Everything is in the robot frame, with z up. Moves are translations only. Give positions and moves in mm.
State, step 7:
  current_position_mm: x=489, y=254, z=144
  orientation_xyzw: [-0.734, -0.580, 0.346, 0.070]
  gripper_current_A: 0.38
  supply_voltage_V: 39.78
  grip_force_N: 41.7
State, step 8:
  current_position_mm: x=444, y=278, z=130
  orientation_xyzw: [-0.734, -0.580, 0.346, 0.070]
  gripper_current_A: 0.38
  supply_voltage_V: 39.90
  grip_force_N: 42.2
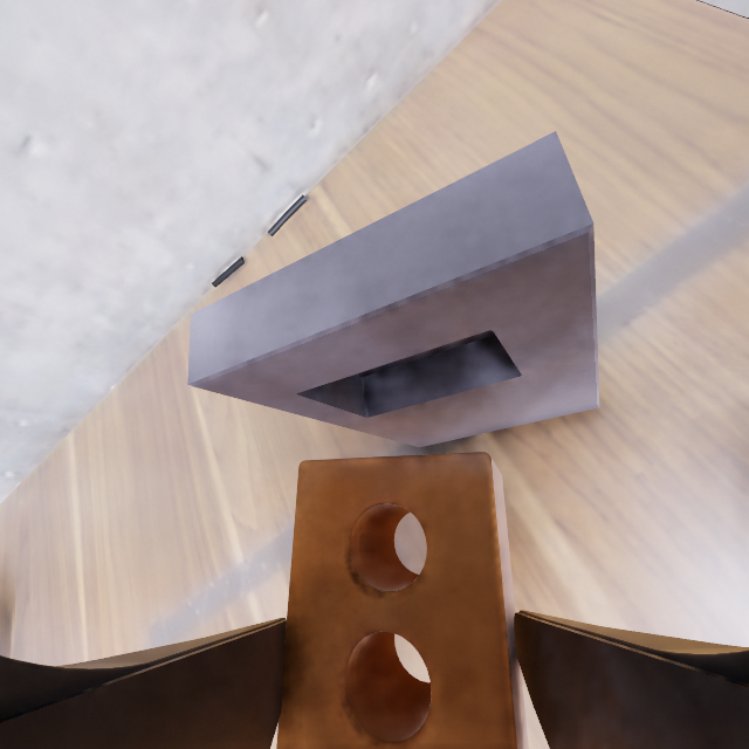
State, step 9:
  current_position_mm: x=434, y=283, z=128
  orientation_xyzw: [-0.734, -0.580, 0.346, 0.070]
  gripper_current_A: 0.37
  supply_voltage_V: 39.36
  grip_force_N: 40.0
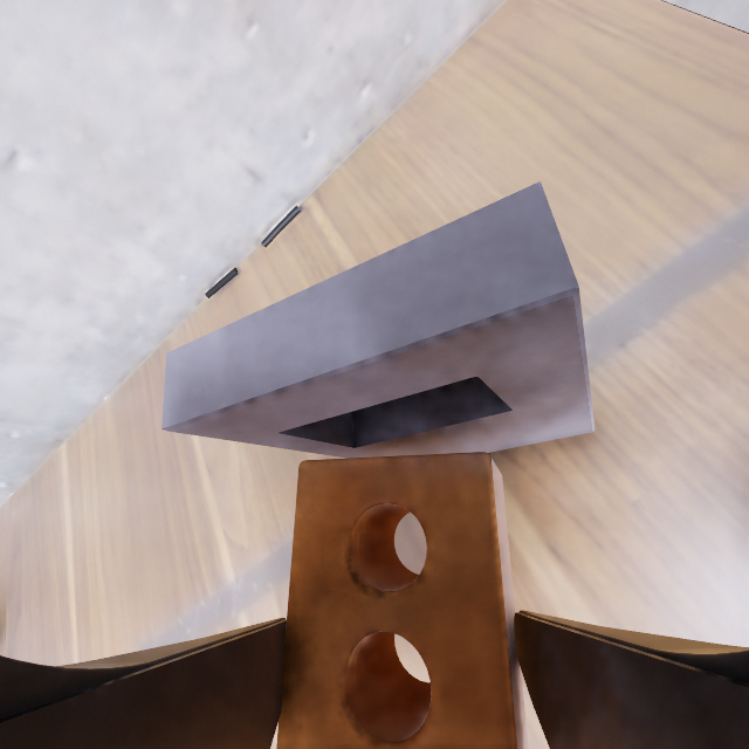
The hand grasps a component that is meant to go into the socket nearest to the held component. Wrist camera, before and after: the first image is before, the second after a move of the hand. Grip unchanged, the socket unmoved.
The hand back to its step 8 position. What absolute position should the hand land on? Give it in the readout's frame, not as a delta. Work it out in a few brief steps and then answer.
Now at x=434, y=283, z=128
Move by x=10, y=-5, z=2
x: 434 + 10 = 444
y: 283 - 5 = 278
z: 128 + 2 = 130
Final answer: x=444, y=278, z=130

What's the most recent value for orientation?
[-0.734, -0.580, 0.346, 0.070]
